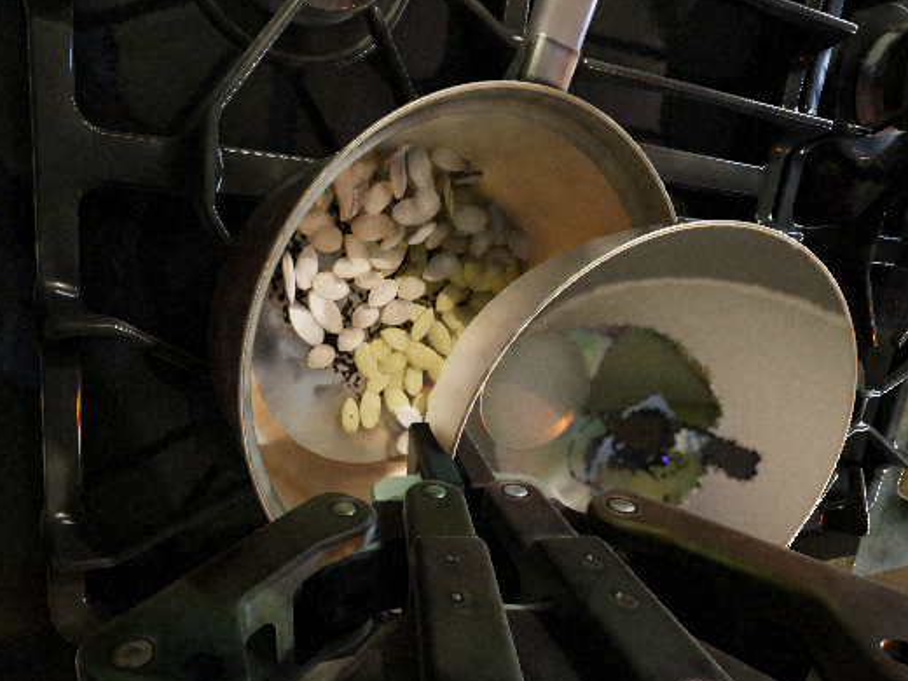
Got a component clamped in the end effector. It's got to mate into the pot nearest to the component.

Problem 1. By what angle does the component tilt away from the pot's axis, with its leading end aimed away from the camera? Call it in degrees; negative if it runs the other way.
5

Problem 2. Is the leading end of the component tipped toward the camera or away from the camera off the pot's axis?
Away

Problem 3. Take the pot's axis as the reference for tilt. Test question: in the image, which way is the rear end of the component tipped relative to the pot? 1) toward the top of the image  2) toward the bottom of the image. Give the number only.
2

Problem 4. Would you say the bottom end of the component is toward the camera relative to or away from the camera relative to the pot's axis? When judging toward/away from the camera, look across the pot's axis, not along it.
Away

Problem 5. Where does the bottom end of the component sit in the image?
[534, 392]

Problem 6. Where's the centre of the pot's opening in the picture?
[495, 374]

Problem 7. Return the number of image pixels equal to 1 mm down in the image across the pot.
3.0

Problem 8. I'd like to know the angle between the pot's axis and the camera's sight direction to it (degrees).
40 degrees

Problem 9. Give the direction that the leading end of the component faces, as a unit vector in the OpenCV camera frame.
[-0.27, -0.36, 0.89]

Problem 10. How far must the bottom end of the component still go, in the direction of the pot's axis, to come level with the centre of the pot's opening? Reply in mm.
9.0 mm

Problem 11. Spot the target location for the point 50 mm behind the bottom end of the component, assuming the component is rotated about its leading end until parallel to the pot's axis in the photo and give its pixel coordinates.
[660, 437]

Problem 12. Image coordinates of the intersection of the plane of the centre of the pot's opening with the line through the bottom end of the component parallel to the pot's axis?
[516, 385]
